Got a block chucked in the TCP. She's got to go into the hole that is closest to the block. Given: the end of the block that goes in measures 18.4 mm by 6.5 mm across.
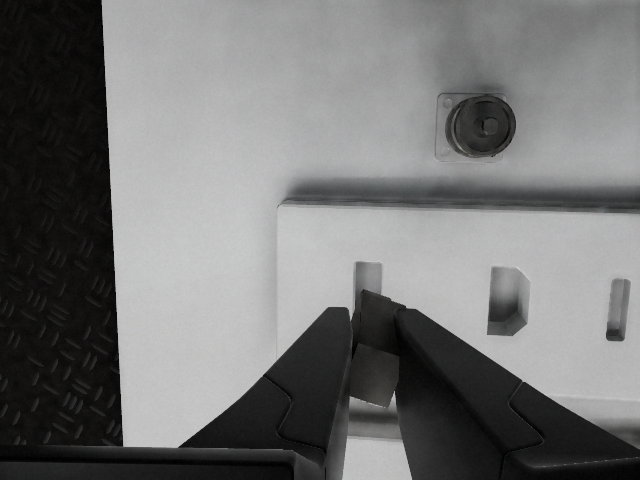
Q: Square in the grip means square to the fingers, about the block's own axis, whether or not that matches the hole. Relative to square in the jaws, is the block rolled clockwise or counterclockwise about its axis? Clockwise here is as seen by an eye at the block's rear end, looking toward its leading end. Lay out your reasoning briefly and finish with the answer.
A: Across its leading end, its midline runs from (349, 327) to (376, 336)
Square in the fingers, that would run from (348, 331) to (377, 332)
So it's rolled about 17° clockwise
So: Clockwise
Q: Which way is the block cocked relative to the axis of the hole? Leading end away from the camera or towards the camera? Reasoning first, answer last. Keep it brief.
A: Leading end at (363, 332)
20 mm back along its center line: (370, 364)
If it were straight, that would be at (358, 367)
The difference has a component of 4.4 px towards the camera
At about 5.08 px/mm, that's 4.4 / 5.08 = 0.9 mm
Its rear end leans asin(0.9 / 20) = 3° that way, so its leading end points away from the camera
So: Away
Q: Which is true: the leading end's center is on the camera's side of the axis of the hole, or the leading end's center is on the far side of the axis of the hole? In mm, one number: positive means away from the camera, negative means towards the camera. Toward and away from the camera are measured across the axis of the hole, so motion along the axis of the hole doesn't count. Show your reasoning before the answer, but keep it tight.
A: Leading end at (363, 332), hole at (367, 297)
Gap along the axis ≈ 28.5 mm
Pushed straight in, it lands at (367, 297)
Its miss has a component of 0.4 px away from the camera
Scale that way ≈ 3.6 px/mm
Offset = 0.4 / 3.6 = 0.1 mm
So: 0.1
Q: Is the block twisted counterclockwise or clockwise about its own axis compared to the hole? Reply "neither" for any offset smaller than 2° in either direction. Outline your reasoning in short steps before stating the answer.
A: Across its leading end, its midline runs from (349, 327) to (376, 336)
Matched to the hole, that would run from (348, 332) to (377, 332)
So it's rolled about 18° clockwise
So: Clockwise
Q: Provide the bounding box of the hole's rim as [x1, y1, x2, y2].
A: [352, 261, 382, 332]
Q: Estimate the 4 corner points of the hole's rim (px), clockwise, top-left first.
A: (353, 261), (382, 262), (380, 332), (352, 331)
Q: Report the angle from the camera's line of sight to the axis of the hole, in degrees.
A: 16°
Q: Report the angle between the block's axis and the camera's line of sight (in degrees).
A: 18°
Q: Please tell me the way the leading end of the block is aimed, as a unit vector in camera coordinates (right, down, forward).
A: [0.00, -0.14, 0.99]
